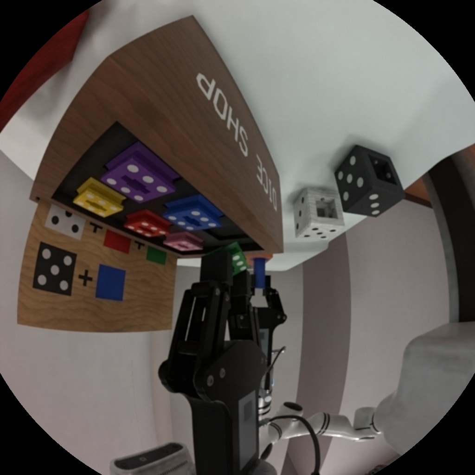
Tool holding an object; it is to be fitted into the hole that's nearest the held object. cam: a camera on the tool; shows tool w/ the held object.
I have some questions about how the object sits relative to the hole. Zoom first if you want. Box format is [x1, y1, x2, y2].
[170, 200, 270, 300]
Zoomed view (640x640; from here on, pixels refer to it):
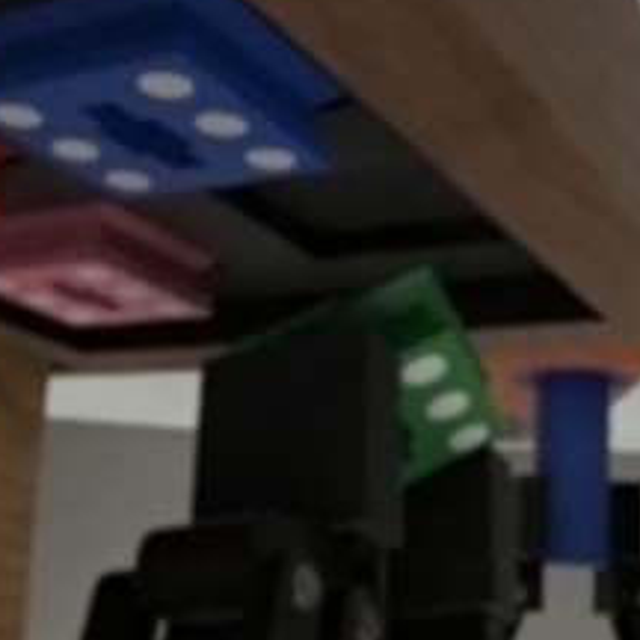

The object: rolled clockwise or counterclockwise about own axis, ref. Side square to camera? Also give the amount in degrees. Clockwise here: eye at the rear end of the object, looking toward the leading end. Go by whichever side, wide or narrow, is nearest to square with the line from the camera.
10 degrees counterclockwise

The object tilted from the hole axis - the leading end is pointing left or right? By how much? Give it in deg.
19 degrees left

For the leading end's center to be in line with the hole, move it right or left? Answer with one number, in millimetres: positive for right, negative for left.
0.4

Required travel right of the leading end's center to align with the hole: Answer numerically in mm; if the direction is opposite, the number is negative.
0.4

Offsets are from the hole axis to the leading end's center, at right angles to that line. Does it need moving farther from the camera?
Yes.

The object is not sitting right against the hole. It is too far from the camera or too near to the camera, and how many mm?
Too near to the camera, by 4.3 mm.

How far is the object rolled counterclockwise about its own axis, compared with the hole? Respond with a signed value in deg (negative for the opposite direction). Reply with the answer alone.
-9

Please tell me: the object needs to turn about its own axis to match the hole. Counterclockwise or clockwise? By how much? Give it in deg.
9 degrees counterclockwise

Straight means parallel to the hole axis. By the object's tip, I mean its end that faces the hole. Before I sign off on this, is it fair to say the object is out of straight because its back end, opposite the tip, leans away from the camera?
No

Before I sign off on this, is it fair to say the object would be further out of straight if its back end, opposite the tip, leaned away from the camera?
No
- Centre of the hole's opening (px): x=362, y=215
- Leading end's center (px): x=349, y=358
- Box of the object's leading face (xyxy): [204, 252, 477, 446]
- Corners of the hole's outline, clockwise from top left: x=198, y=188, x=420, y=158, x=513, y=241, x=316, y=260
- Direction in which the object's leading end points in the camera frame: [-0.31, -0.72, 0.62]
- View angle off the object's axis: 56 degrees
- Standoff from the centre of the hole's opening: 18.5 mm
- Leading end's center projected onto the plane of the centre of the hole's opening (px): x=359, y=203
